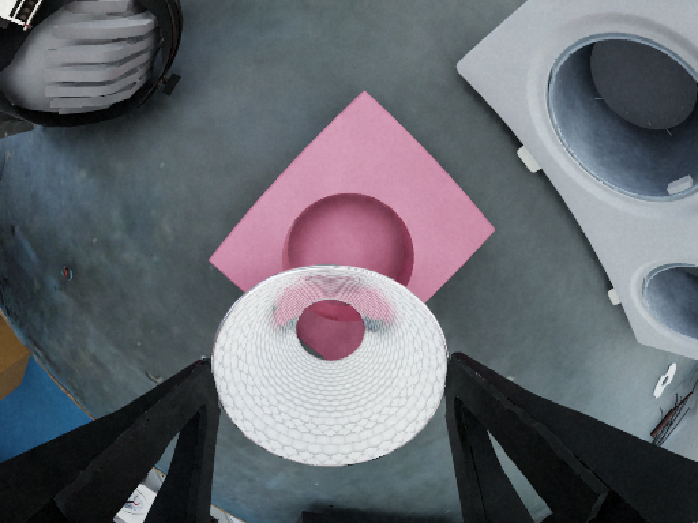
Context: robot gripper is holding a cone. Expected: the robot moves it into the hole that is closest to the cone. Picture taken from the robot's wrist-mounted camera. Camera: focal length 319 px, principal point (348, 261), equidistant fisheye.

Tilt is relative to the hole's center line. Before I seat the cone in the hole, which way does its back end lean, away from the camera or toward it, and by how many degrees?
Toward the camera, by 2 degrees.
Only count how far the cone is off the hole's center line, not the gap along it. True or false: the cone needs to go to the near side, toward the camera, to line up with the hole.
True
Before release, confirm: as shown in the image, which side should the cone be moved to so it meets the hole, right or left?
Right
